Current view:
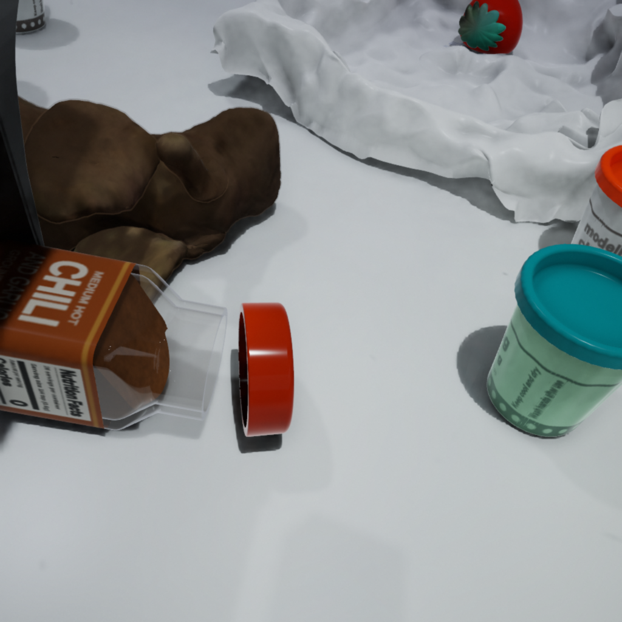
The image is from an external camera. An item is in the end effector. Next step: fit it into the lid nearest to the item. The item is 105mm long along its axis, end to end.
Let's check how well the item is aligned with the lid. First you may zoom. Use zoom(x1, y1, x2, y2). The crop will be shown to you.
zoom(0, 190, 330, 520)
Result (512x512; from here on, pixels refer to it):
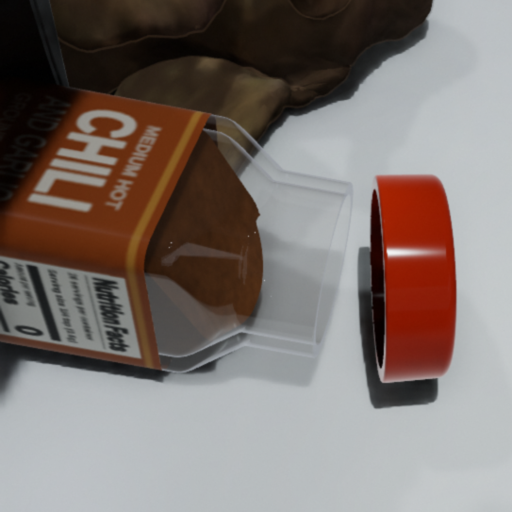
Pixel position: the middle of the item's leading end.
(335, 269)
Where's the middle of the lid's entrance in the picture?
(378, 277)
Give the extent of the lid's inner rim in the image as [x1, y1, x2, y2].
[371, 188, 385, 367]
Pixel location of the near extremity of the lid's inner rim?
(384, 278)
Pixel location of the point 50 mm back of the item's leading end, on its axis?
(99, 226)
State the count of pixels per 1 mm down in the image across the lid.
4.7
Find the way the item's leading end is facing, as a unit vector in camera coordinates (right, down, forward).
[0.98, 0.18, 0.04]
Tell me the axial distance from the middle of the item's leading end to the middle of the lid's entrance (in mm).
8.9 mm
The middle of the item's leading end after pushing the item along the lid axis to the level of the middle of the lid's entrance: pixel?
(377, 267)
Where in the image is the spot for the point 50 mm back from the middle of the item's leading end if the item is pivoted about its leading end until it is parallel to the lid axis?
(85, 282)
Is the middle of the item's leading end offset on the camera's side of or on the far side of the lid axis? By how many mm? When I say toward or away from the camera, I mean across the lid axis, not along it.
Unclear from this view: somewhere between 8.0 mm to the camera's side and 7.0 mm to the far side. A closer look or another angle would help.
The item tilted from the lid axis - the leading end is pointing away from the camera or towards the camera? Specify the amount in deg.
Towards, 7 degrees
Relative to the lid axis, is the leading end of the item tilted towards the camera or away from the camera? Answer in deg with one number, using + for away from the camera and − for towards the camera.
-7
